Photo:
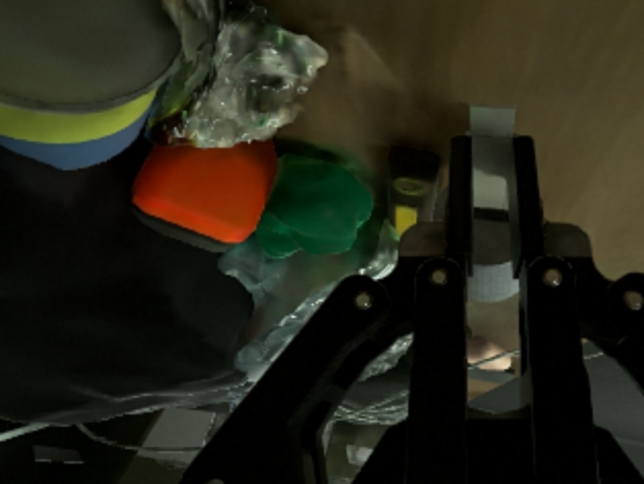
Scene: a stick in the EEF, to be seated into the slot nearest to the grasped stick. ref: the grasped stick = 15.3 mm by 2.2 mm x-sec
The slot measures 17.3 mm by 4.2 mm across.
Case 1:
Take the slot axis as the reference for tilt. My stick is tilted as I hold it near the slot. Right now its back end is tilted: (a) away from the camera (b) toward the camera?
b
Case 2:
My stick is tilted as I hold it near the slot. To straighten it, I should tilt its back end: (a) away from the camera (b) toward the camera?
a
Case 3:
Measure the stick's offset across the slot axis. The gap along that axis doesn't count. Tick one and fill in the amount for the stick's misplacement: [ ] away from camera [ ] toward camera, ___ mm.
Away from camera, 1.9 mm
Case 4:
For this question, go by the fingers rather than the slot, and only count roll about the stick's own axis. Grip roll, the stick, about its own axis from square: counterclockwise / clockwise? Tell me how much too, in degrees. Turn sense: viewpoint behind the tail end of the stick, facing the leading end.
4 deg clockwise
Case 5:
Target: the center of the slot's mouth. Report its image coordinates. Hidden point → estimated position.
x=488, y=215
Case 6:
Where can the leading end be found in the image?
x=487, y=206
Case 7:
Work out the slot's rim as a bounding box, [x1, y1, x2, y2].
[464, 208, 511, 222]
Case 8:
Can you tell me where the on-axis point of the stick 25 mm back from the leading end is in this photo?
x=489, y=169
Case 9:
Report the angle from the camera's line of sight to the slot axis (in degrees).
29
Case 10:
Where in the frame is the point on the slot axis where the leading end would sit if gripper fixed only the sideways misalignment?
x=488, y=210
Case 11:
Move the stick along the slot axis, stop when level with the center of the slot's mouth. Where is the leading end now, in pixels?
x=487, y=210
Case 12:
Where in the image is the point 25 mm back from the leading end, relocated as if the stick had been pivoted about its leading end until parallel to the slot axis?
x=488, y=167
